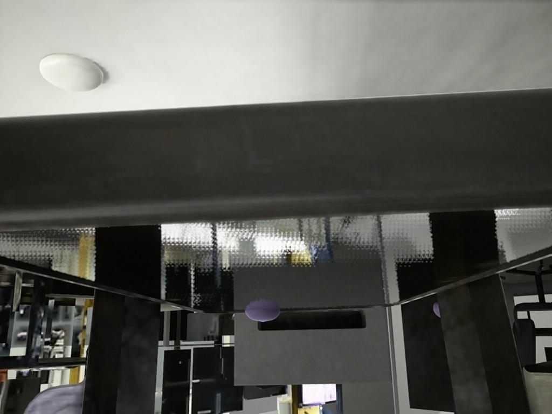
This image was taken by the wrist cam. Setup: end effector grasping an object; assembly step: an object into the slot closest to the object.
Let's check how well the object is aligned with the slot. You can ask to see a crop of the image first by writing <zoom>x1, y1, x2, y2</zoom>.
<zoom>150, 60, 470, 380</zoom>
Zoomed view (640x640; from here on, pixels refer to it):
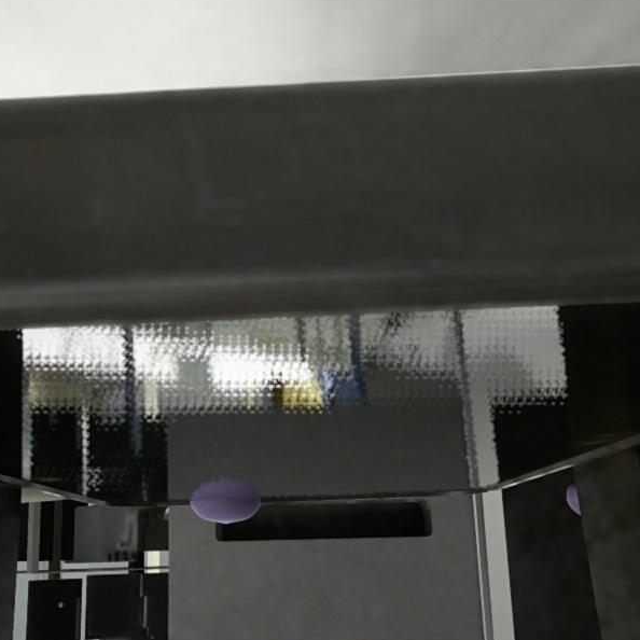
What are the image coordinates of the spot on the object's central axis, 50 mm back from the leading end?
[290, 441]
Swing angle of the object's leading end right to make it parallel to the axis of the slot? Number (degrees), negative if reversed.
0.9
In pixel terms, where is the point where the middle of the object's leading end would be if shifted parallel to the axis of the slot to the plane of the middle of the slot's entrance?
[304, 509]
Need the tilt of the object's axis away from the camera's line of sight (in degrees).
4.6°
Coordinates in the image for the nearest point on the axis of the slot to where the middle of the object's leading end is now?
[327, 492]
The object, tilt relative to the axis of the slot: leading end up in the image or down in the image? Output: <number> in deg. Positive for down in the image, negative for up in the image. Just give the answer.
0.1
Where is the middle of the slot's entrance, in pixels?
[322, 519]
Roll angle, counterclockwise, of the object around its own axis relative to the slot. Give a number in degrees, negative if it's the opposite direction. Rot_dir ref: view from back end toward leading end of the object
0.6
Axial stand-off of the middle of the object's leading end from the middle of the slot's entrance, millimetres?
Unclear from nearly end-on: probably 137 to 169 mm. A look from the side would help.
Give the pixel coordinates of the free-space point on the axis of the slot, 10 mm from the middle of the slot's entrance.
[322, 518]
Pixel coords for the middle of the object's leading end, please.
[293, 474]
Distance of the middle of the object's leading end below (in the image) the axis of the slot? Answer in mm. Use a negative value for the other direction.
-3
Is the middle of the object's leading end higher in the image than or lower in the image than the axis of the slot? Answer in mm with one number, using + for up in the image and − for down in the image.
3
